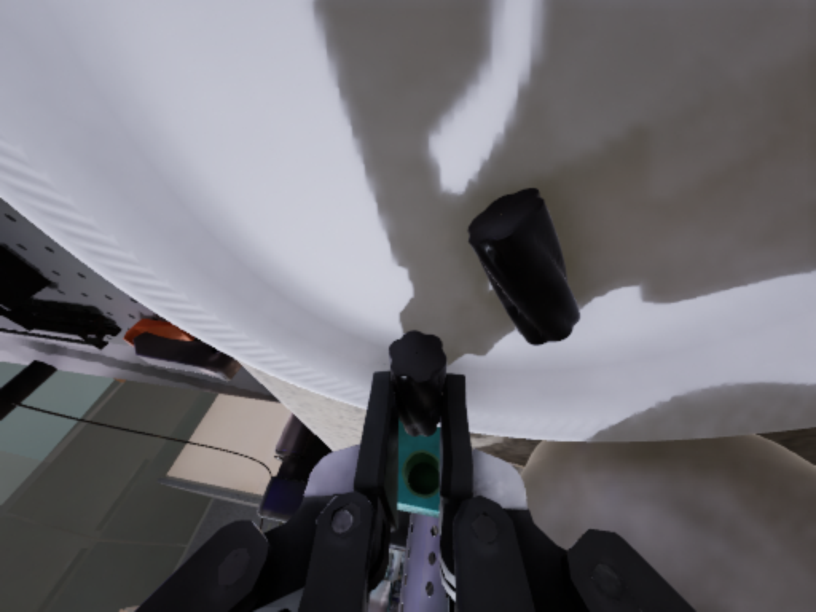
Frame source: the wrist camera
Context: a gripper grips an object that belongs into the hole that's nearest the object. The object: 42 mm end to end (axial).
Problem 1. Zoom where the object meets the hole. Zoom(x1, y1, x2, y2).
zoom(320, 350, 560, 590)
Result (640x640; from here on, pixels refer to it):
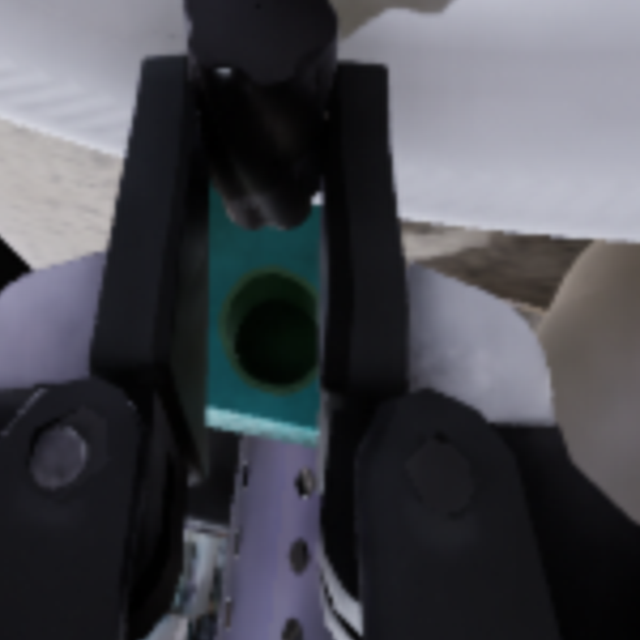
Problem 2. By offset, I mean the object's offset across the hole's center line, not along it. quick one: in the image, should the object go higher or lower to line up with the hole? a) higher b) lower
b
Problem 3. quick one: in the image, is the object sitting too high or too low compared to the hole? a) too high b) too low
a
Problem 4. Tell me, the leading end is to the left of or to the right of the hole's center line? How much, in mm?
0.9 mm right
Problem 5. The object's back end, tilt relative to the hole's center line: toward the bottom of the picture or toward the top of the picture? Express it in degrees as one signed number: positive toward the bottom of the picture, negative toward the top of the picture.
-2
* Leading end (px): (266, 177)
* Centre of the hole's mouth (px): (276, 327)
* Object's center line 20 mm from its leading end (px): (259, 109)
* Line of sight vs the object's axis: 22°
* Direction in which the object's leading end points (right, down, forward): [0.07, 0.69, 0.72]
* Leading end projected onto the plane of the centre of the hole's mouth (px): (279, 266)
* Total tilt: 2°
